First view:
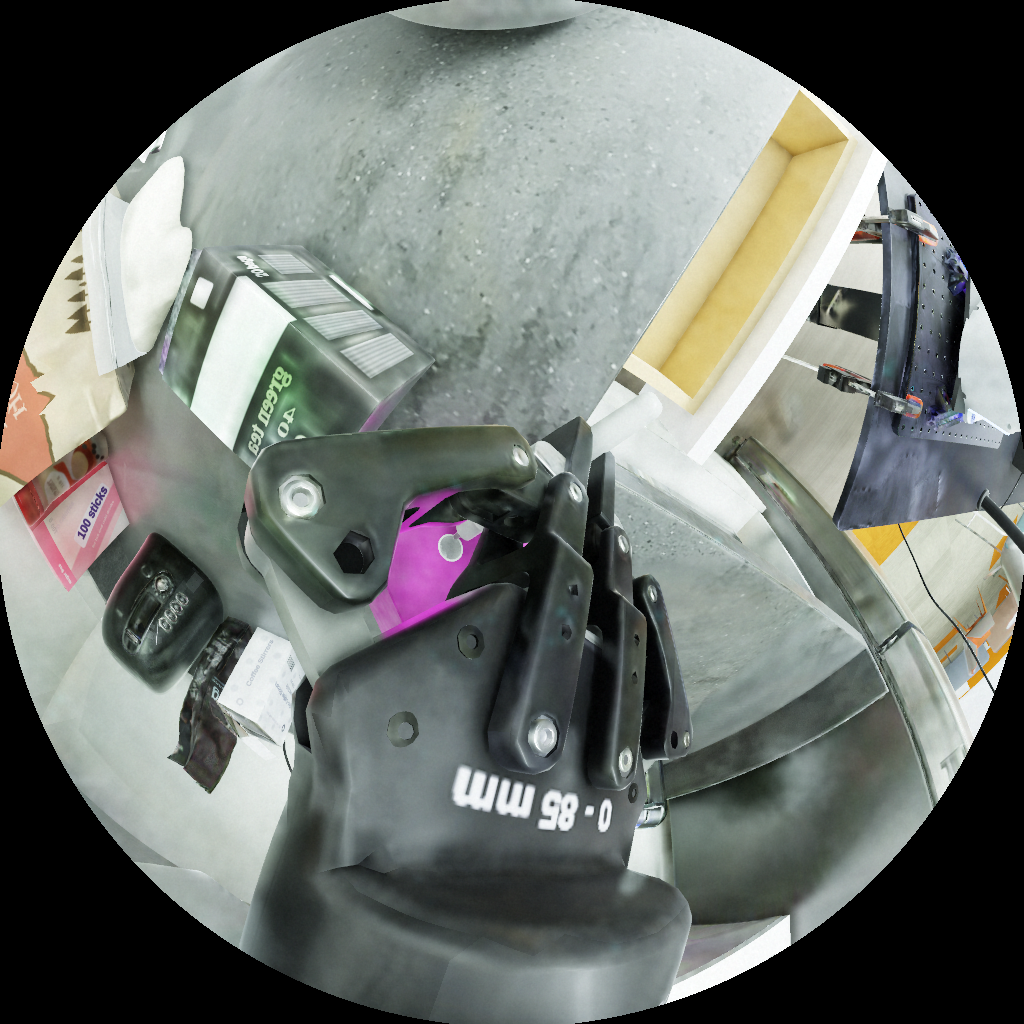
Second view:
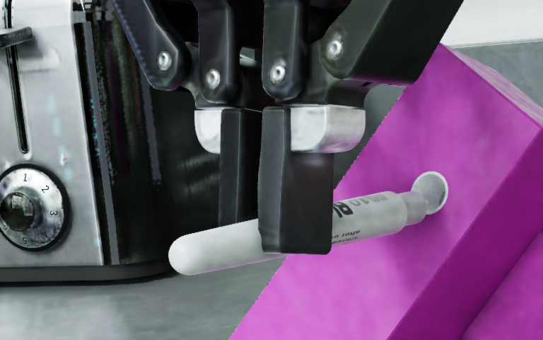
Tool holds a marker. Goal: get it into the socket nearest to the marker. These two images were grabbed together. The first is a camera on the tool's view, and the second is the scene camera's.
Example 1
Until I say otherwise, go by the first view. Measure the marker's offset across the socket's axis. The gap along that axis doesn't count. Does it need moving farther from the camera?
No.

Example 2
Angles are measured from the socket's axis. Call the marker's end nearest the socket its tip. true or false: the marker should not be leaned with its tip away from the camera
false

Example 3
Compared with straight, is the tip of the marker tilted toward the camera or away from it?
The tip is tilted 17° toward the camera.

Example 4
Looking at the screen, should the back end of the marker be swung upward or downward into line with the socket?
downward

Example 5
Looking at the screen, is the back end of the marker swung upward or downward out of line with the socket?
upward

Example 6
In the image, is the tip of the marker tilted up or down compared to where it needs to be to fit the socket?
down

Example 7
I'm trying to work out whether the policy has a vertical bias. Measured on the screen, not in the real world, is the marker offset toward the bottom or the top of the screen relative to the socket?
Top

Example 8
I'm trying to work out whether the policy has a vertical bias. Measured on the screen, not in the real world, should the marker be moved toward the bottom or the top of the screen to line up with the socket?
Bottom

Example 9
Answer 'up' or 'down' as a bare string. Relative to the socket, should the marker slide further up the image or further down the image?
down
